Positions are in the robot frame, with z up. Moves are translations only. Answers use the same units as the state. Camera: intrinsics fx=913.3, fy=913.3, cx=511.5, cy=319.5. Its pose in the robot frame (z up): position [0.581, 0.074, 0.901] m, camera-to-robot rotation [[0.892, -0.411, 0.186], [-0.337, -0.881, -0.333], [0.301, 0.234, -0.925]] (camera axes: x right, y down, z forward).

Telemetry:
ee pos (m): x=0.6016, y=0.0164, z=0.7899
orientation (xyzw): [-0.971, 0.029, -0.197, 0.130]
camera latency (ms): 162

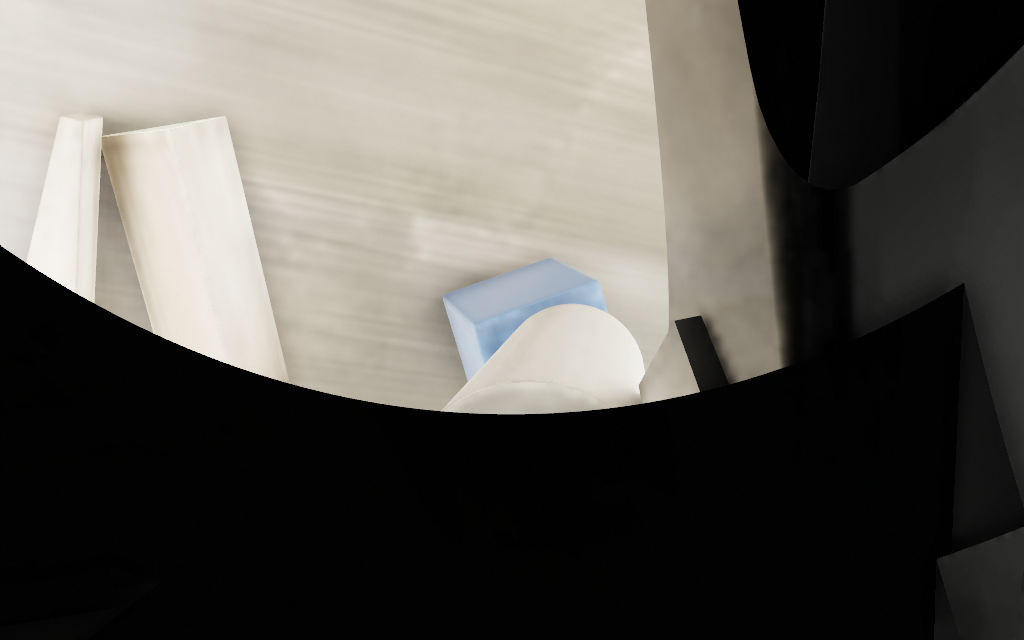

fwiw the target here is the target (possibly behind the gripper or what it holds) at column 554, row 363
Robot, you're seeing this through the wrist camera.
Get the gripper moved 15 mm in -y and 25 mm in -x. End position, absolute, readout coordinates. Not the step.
x=0.5766, y=0.0014, z=0.7899
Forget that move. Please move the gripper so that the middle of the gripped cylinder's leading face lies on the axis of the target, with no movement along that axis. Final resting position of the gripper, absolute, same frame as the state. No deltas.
x=0.6013, y=0.0160, z=0.7899
